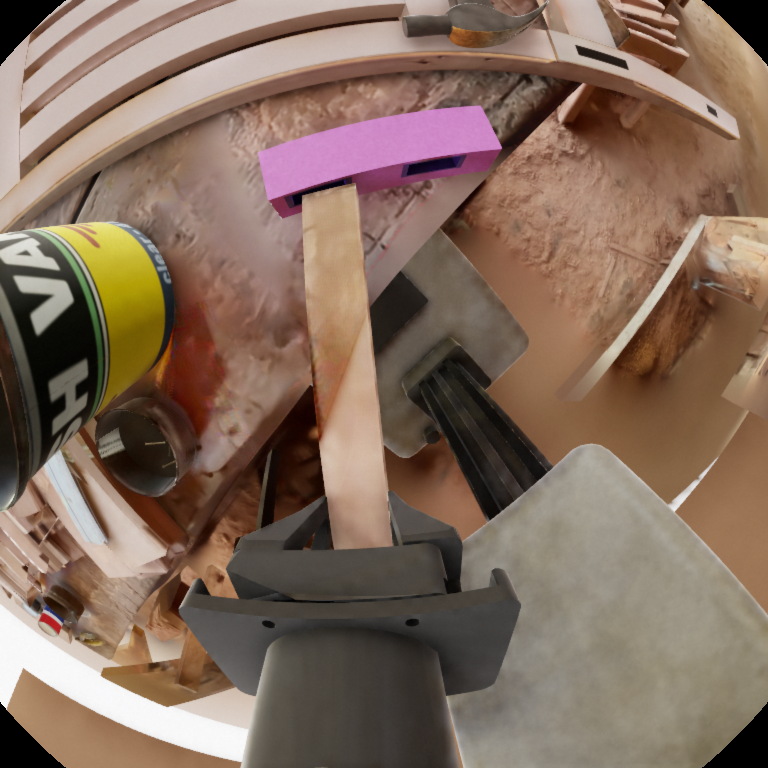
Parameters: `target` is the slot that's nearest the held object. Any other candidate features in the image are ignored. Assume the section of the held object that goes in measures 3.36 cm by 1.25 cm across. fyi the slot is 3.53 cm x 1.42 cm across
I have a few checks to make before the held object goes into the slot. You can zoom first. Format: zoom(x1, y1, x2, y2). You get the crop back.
zoom(170, 110, 450, 390)
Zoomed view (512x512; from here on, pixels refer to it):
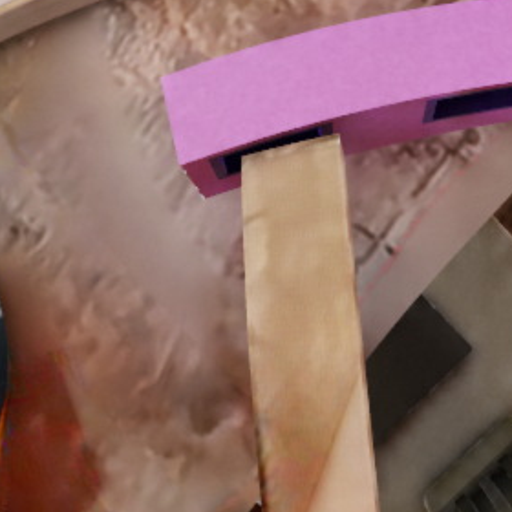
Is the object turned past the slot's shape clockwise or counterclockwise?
counterclockwise
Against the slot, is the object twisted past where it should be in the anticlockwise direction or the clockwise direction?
anticlockwise
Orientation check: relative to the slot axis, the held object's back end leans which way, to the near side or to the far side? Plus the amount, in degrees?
7.7° to the near side
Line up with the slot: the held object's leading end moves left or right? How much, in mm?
6.5 mm left
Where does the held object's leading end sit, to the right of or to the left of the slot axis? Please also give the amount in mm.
6.5 mm right
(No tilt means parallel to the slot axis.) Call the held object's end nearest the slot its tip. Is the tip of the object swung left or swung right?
It's swung right.
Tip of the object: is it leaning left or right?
Right.
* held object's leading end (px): (292, 152)
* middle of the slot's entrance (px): (272, 151)
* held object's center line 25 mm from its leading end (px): (297, 213)
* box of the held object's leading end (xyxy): [245, 132, 343, 170]
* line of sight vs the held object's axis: 54.8°
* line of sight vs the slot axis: 61.5°
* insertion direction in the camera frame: [-0.28, -0.96, -0.09]
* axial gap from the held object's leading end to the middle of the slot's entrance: 3.2 mm
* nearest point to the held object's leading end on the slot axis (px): (274, 158)
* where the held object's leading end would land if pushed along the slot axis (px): (290, 144)
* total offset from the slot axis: 6.6 mm
